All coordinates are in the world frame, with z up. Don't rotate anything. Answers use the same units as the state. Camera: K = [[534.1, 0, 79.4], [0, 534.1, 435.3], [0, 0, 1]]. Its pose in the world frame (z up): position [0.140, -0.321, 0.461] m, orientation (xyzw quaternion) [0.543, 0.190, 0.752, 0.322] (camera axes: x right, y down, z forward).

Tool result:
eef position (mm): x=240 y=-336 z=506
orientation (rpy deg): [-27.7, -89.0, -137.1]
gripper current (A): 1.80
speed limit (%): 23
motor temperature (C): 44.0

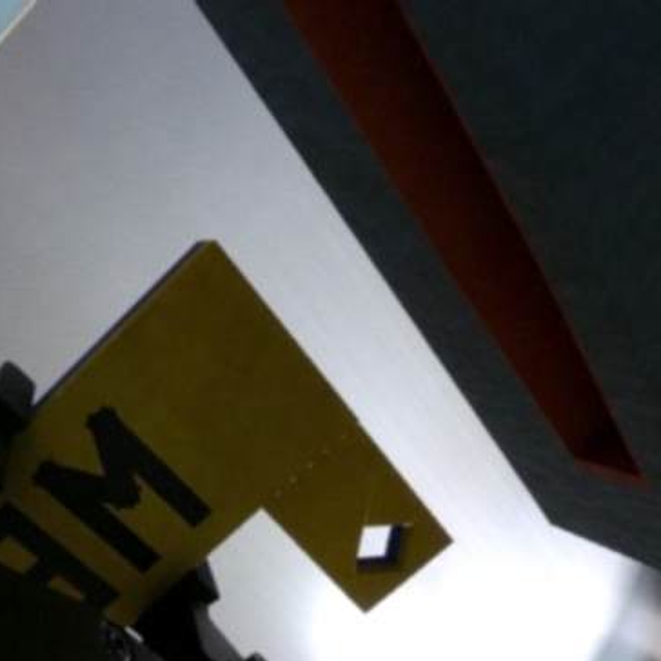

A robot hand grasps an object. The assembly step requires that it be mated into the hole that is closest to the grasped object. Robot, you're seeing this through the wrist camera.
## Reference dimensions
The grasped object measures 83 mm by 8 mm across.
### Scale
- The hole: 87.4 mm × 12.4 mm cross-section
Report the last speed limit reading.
23%
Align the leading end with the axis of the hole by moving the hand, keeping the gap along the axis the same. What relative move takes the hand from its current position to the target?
x=-27 y=0 z=-22
